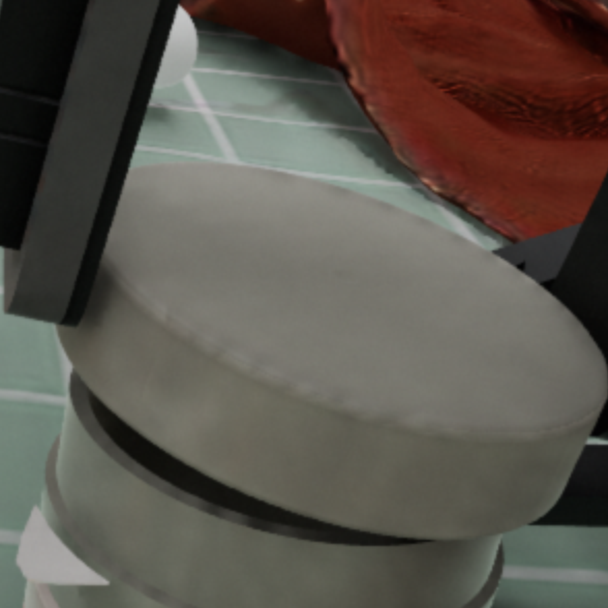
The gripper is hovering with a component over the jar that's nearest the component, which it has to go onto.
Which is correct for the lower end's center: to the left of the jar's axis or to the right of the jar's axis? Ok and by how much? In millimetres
0.6 mm right
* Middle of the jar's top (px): (292, 411)
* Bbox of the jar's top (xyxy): [71, 307, 520, 547]
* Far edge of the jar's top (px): (314, 319)
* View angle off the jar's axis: 62°
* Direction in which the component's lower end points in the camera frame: [-0.25, 0.86, 0.44]
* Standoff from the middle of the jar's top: 4.1 mm
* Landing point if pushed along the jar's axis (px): (299, 410)
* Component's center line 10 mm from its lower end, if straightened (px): (328, 287)
